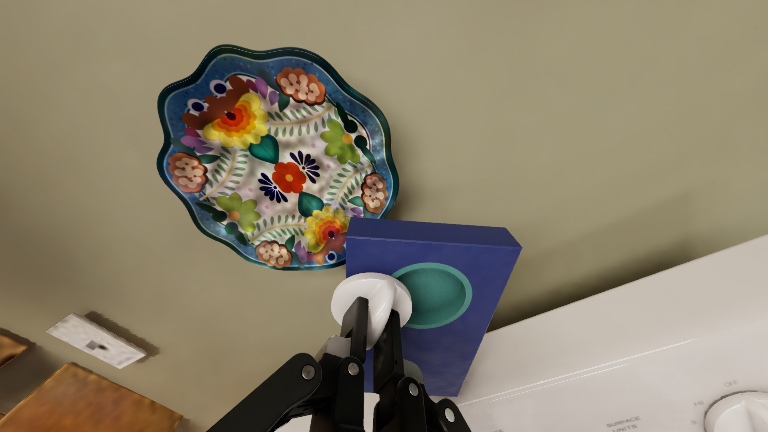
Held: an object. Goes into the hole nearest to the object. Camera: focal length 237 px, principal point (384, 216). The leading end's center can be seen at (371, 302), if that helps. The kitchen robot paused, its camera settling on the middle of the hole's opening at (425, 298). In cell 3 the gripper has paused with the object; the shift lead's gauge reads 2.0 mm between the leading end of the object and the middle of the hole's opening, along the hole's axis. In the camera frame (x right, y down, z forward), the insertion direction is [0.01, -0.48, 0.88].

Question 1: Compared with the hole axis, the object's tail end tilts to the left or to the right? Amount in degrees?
right, 0.3°

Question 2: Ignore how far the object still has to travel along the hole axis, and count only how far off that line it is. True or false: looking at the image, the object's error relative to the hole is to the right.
False

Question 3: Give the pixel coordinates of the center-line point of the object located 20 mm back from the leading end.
(370, 330)

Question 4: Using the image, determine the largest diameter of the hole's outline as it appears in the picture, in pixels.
81 px

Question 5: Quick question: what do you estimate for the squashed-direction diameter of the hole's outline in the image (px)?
57 px

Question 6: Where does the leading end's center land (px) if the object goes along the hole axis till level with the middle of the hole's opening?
(372, 300)
